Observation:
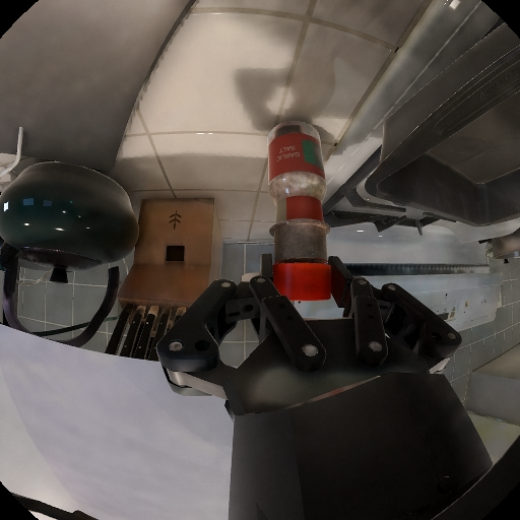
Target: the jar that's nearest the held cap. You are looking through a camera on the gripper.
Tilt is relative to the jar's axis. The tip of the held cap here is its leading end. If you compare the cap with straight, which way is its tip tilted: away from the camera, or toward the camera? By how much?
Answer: Toward the camera, 4 degrees
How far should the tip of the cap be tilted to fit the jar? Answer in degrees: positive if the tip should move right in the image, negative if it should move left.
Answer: -2°
